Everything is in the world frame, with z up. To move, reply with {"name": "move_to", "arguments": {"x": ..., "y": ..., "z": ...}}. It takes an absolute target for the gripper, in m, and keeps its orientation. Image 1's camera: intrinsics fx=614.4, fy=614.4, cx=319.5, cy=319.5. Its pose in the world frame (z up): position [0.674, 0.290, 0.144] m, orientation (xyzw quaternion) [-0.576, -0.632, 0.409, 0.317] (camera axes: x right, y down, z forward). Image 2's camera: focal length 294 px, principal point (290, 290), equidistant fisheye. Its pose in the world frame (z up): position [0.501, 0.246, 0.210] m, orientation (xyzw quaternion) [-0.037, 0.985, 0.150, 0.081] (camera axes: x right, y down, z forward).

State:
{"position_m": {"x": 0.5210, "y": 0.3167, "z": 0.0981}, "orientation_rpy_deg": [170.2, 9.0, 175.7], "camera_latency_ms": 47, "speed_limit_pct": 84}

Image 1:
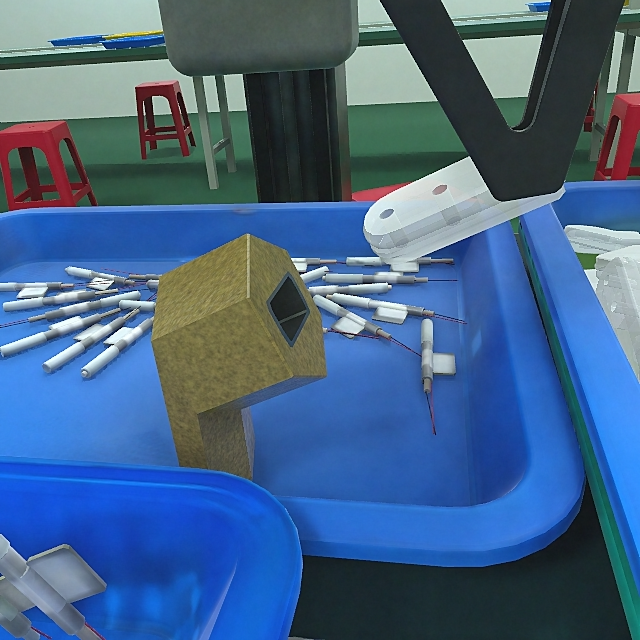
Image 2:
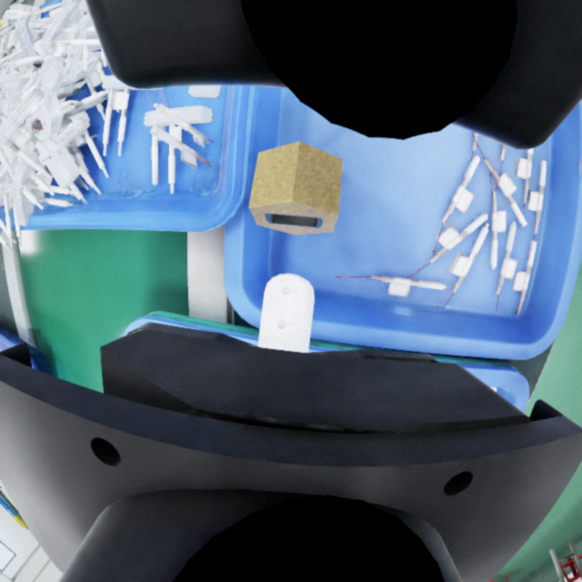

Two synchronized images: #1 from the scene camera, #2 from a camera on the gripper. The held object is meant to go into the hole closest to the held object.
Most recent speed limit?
84%
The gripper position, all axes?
{"x": 0.5210, "y": 0.3167, "z": 0.0981}
